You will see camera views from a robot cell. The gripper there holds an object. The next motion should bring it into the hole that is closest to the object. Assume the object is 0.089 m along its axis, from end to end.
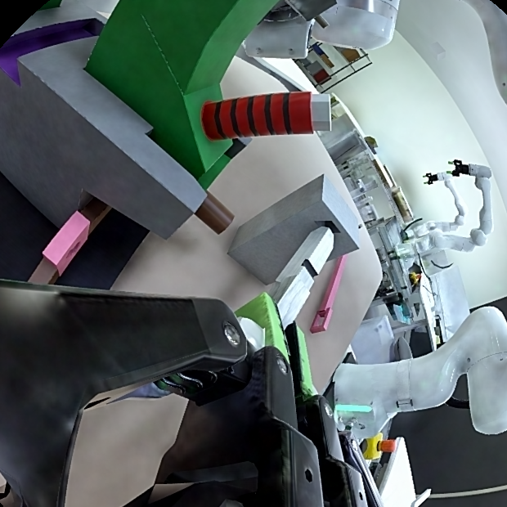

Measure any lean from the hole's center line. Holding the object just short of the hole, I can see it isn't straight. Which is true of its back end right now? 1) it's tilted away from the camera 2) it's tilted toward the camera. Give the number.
2
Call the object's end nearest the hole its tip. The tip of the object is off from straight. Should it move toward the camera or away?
toward
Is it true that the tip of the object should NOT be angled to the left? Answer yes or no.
no
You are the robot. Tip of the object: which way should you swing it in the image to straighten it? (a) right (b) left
b
